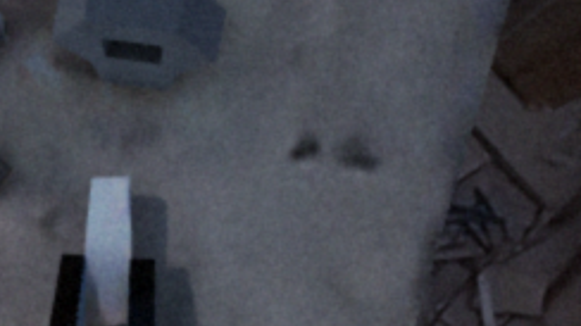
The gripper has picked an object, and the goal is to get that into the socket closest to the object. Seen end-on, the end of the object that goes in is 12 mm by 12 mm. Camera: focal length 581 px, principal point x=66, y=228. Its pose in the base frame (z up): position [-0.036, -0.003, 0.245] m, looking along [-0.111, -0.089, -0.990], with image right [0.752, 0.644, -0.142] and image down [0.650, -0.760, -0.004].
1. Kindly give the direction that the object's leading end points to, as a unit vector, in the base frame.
[-0.61, 0.78, 0.12]
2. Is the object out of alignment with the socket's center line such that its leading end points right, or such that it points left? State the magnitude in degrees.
Left, 8 degrees
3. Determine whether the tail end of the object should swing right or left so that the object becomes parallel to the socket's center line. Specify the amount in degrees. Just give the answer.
Left, 8 degrees
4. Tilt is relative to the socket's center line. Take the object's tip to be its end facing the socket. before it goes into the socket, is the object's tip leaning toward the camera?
yes
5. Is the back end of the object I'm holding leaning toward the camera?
No.
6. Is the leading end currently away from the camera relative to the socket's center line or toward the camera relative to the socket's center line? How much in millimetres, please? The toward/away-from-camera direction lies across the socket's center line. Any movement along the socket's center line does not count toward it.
Can't tell exactly from this view: probably between 6 mm toward and 4 mm away. I'd look again from closer, or from another side.
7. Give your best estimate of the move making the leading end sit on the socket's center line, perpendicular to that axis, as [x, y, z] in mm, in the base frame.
[-0.4, -0.2, -1.9]
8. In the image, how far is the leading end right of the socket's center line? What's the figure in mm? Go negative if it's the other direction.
0
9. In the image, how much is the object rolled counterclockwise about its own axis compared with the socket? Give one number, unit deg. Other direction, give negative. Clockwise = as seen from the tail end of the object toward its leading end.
-3
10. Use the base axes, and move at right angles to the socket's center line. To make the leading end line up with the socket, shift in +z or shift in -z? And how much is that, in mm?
Can't tell exactly from this view: somewhere between 10 mm -z and 0 mm. A closer look or another angle would help.
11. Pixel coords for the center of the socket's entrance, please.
x=132, y=51
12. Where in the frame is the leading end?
x=111, y=175
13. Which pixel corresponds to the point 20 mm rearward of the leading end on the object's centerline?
x=108, y=244
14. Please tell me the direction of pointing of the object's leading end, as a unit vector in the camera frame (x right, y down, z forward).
[0.03, -0.99, -0.12]
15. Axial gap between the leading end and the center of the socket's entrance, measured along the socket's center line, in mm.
36 mm
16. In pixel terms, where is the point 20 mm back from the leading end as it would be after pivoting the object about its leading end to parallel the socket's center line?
x=99, y=244
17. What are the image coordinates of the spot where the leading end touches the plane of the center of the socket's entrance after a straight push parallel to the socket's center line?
x=133, y=50
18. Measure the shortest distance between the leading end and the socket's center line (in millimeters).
2 mm
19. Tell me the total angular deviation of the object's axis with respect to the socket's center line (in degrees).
10 degrees
